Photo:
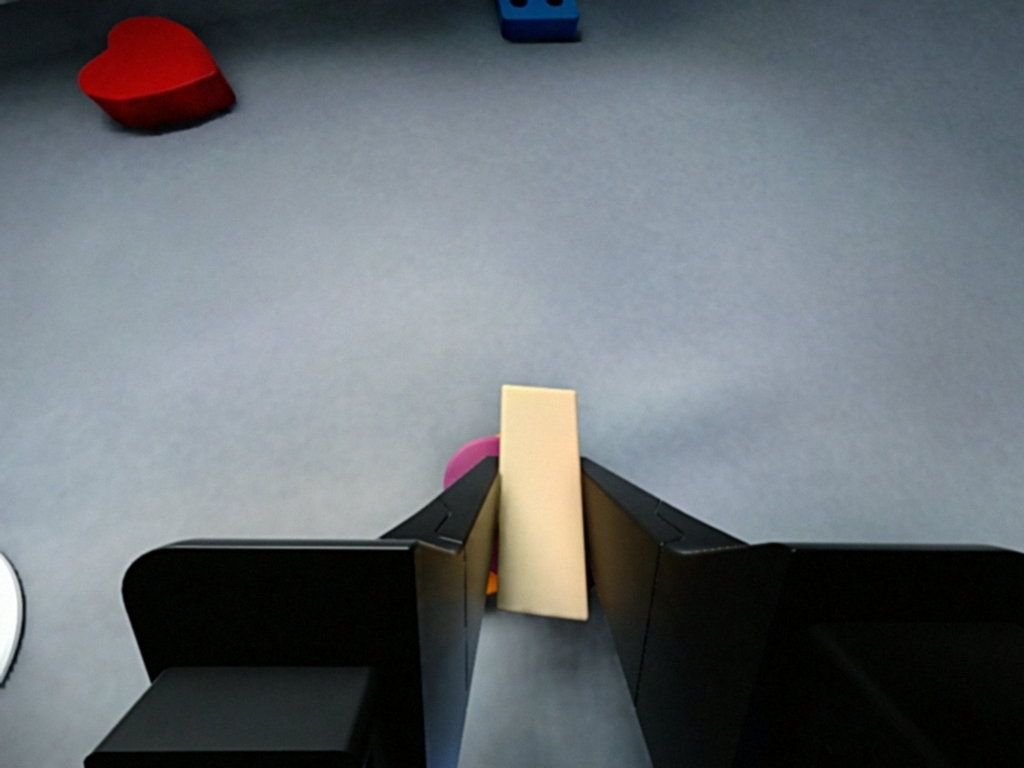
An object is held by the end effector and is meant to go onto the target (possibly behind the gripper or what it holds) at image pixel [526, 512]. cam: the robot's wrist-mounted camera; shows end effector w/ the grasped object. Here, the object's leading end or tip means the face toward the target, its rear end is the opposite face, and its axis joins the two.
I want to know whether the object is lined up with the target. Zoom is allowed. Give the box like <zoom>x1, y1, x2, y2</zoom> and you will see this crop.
<zoom>320, 410, 670, 760</zoom>
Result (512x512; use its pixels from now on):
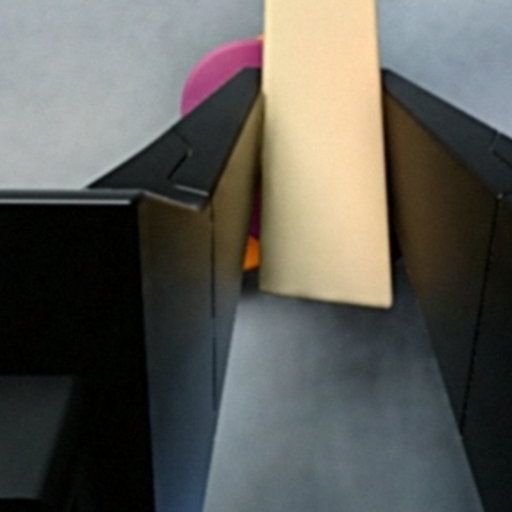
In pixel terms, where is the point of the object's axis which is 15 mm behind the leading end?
(320, 120)
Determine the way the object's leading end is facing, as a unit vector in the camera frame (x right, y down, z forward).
[-0.04, 0.27, 0.96]
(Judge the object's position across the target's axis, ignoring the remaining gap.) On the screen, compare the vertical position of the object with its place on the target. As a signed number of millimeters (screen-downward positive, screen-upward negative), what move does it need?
+6.8 mm
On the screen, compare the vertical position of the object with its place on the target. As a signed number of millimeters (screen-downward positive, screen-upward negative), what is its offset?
-6.8 mm
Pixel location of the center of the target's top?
(302, 150)
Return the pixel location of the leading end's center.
(312, 118)
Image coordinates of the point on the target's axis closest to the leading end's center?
(302, 150)
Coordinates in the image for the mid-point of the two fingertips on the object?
(307, 91)
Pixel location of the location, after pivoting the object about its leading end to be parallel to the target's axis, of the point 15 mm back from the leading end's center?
(321, 121)
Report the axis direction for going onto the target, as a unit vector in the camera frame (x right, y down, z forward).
[-0.06, 0.26, 0.96]
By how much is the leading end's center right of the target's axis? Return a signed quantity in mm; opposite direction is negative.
2.3
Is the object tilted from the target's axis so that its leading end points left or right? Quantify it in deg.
1° right
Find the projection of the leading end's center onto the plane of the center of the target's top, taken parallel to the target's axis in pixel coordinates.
(311, 118)
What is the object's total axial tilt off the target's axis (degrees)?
1
